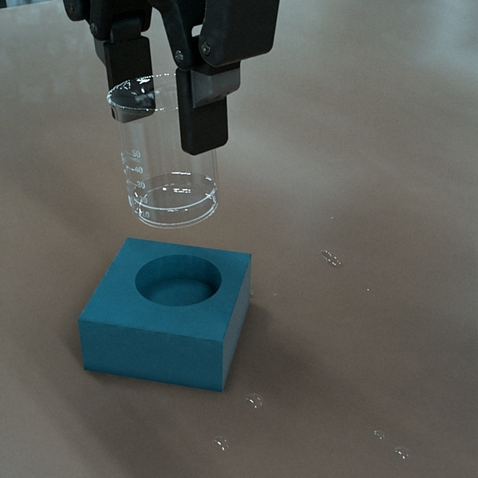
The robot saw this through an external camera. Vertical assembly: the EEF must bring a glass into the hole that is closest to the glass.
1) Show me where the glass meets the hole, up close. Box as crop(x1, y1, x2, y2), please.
crop(0, 40, 290, 330)
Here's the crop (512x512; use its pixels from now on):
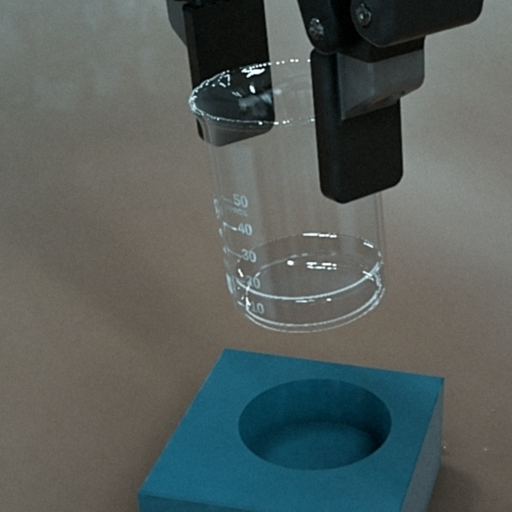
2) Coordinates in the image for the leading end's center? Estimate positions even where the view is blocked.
(312, 301)
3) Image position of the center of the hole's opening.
(315, 422)
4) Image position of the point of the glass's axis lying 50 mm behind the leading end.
(289, 128)
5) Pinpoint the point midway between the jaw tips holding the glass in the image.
(299, 173)
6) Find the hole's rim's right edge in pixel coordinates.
(391, 419)
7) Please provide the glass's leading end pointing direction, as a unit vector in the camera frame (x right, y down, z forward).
[0.07, 0.86, 0.50]
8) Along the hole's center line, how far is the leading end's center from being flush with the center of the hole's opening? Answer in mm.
41.3 mm
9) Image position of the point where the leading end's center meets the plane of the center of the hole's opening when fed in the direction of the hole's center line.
(315, 422)
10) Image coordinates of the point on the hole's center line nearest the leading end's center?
(312, 301)
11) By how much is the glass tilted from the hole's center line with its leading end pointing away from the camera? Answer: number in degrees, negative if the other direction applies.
-3
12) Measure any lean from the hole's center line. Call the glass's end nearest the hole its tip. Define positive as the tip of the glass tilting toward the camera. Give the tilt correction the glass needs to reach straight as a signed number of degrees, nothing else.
-3
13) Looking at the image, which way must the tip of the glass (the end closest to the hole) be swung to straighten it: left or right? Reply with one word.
left
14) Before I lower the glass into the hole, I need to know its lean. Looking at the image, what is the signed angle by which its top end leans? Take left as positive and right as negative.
5°
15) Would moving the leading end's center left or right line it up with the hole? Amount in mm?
0.0 mm
